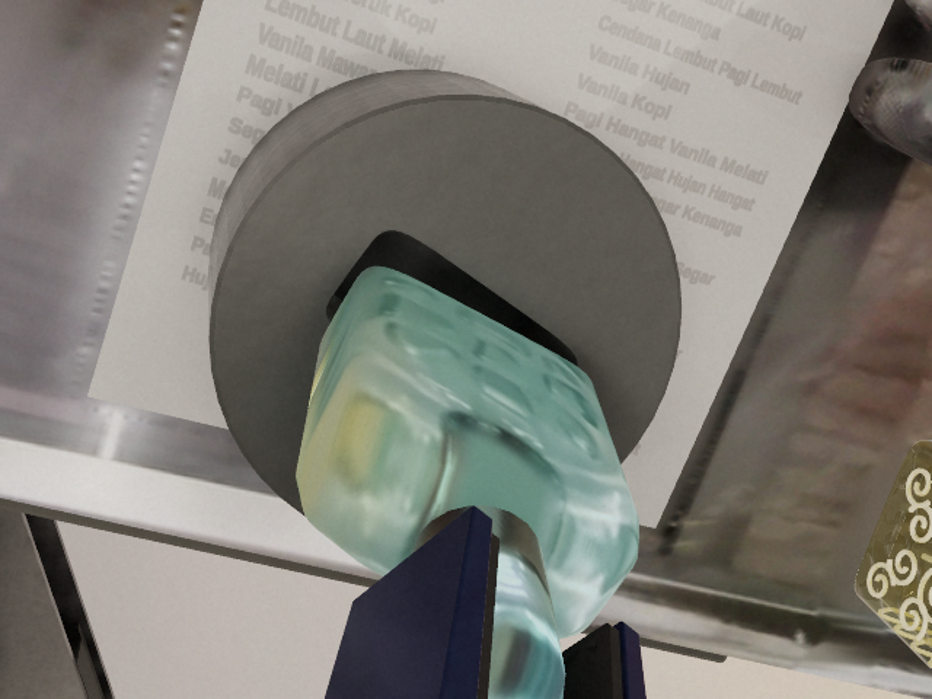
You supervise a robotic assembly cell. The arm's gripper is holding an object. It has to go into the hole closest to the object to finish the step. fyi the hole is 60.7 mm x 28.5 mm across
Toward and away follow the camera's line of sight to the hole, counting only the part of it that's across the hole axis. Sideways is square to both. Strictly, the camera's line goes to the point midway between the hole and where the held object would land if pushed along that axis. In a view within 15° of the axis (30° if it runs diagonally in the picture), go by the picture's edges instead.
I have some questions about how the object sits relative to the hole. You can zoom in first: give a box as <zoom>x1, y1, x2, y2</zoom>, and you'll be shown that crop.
<zoom>190, 100, 730, 640</zoom>
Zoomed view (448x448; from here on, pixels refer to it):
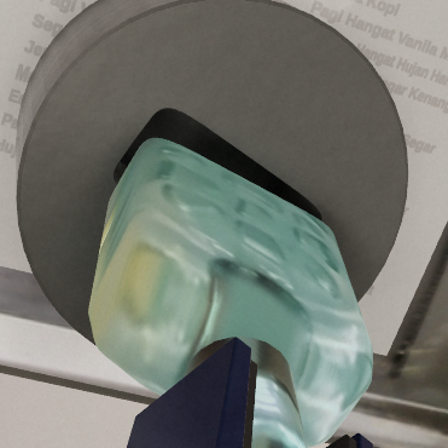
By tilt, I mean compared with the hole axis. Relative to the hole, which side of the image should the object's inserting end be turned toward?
Left
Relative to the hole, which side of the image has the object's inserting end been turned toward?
Right
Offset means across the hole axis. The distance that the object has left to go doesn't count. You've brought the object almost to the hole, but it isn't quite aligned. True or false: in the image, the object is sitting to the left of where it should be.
True
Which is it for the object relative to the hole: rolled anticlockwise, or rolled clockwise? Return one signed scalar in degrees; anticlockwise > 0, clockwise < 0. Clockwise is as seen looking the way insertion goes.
8
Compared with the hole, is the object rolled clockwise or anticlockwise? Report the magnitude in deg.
8 degrees anticlockwise
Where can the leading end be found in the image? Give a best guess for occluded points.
(222, 220)
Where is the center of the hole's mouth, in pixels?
(221, 199)
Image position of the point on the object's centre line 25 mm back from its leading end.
(226, 262)
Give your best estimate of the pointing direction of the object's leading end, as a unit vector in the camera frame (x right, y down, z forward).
[-0.04, -0.40, 0.92]
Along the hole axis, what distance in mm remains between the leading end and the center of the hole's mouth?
11.5 mm
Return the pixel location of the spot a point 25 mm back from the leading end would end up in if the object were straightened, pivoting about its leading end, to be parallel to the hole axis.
(243, 255)
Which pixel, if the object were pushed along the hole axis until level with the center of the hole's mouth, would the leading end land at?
(214, 206)
